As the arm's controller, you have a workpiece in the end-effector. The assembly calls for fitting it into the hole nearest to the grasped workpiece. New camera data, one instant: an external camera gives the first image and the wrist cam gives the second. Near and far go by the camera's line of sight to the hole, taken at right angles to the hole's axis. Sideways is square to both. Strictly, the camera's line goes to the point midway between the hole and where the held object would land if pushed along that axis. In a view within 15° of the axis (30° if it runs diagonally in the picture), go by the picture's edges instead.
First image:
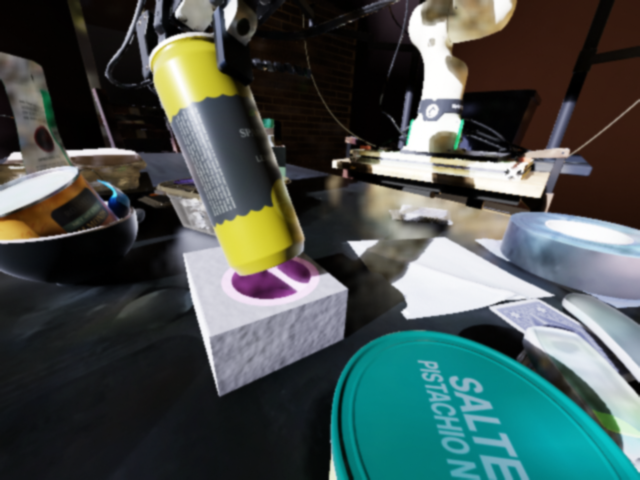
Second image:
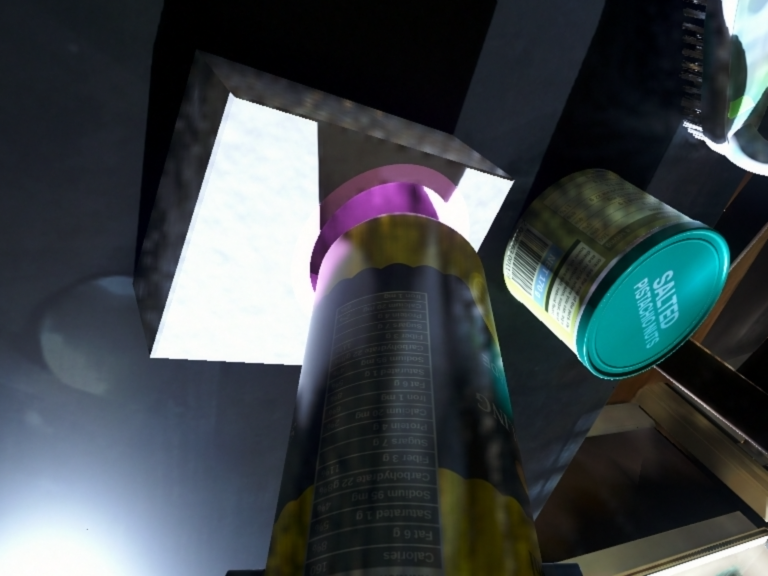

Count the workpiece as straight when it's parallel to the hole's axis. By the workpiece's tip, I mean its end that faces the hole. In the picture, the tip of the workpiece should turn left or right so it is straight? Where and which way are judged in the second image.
left
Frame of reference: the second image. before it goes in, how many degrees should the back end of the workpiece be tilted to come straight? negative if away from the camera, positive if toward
-15°
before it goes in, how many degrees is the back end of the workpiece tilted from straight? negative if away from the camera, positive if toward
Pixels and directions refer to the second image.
+15°
